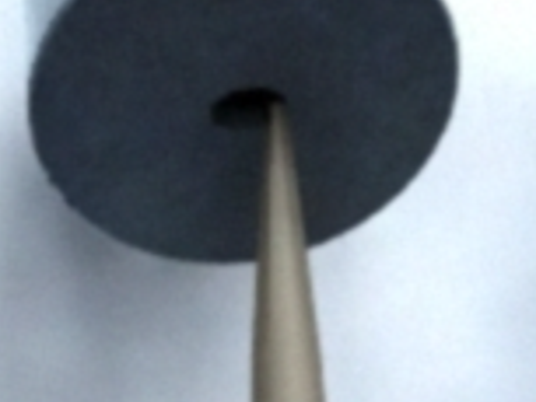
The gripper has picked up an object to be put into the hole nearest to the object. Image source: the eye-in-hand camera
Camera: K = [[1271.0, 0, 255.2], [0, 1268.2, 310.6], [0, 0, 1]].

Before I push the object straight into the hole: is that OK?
Not yet. Tilt the object's rear end 7° right and 5° farther from the camera, pivoting on its leading end. Move the object 3 mm left. Then guide it straight in.
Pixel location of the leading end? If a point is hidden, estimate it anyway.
(276, 113)
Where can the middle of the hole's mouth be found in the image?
(248, 109)
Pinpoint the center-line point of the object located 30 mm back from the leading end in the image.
(285, 319)
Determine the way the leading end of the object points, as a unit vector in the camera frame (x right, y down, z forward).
[-0.01, -0.68, 0.73]
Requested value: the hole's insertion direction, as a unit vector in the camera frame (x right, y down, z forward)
[-0.16, -0.72, 0.68]
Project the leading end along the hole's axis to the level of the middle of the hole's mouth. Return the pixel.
(273, 101)
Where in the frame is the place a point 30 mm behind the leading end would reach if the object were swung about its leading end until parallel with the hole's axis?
(336, 330)
